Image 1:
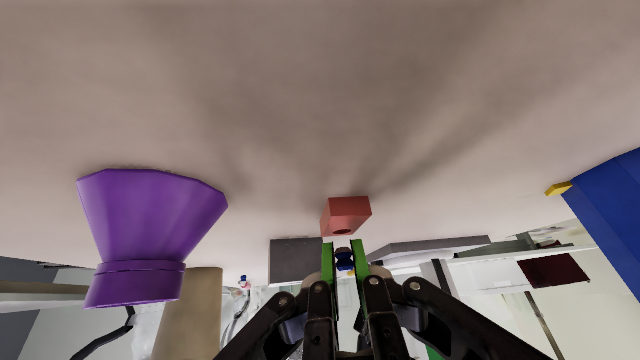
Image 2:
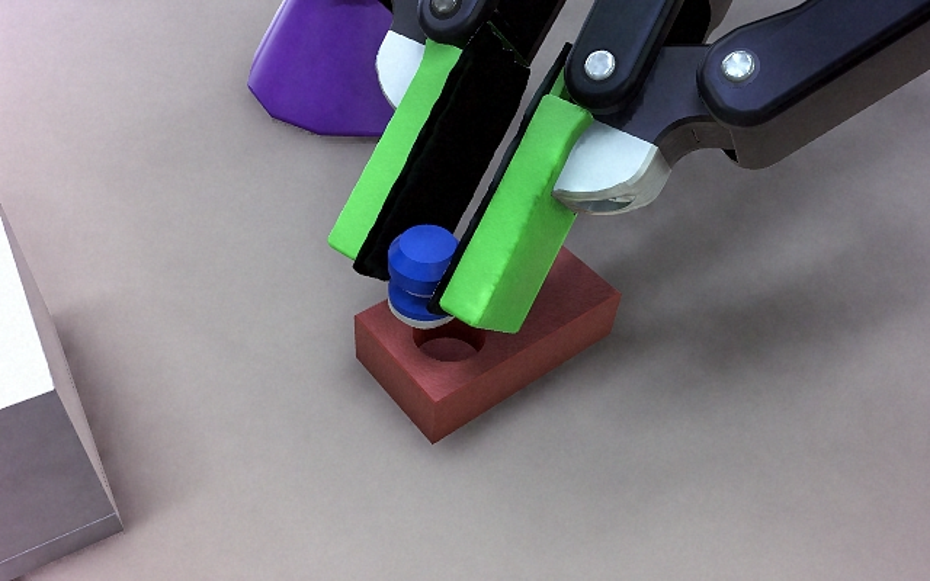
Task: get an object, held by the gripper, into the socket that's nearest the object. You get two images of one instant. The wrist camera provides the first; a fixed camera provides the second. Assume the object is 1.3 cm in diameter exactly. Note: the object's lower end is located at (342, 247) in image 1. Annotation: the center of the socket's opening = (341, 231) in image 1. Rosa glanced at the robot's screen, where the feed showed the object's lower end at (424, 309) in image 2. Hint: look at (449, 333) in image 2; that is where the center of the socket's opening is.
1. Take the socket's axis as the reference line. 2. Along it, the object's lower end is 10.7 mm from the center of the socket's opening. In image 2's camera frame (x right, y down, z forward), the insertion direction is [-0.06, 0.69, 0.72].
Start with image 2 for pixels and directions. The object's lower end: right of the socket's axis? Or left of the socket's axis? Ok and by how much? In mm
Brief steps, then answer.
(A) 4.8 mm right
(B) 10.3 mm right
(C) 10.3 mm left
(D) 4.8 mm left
Leading end at (424, 309), socket at (449, 333)
Gap along the axis ≈ 10.7 mm
Pushed straight in, it lands at (423, 347)
Its miss has a component of 25.4 px left
Scale that way ≈ 5.26 px/mm
Offset = 25.4 / 5.26 = 4.8 mm
=> D
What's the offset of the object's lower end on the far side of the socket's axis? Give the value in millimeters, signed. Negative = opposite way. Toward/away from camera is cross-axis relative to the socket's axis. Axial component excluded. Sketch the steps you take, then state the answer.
Image 2: leading end at (424, 309), socket at (449, 333)
Image 1: leading end at (342, 247), socket at (341, 231)
Let g be the gap along the axis, d the offset away from image 2's camera, and s the offset to the right in image 2
s ≈ -4.8 mm
In image 2 it looks 3.9 mm out along the axis: 0.66 g + 0.75 d + 0.02 s = 3.9
In image 1 it looks 11.8 mm out along the axis: 0.97 g - 0.19 d - 0.14 s = 11.8
Solving: g = 10.7 mm, d = -4.1 mm
=> -4.1
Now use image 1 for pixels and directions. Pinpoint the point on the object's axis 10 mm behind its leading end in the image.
(344, 261)
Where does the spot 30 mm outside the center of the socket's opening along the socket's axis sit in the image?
(348, 274)
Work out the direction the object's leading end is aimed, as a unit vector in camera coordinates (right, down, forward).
[-0.11, -0.87, 0.48]
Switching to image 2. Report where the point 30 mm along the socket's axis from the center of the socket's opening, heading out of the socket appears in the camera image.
(458, 214)
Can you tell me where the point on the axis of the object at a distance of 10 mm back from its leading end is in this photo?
(426, 269)
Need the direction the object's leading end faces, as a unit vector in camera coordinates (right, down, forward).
[-0.07, 0.70, 0.71]
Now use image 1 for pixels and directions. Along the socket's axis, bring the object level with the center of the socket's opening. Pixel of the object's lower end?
(340, 233)
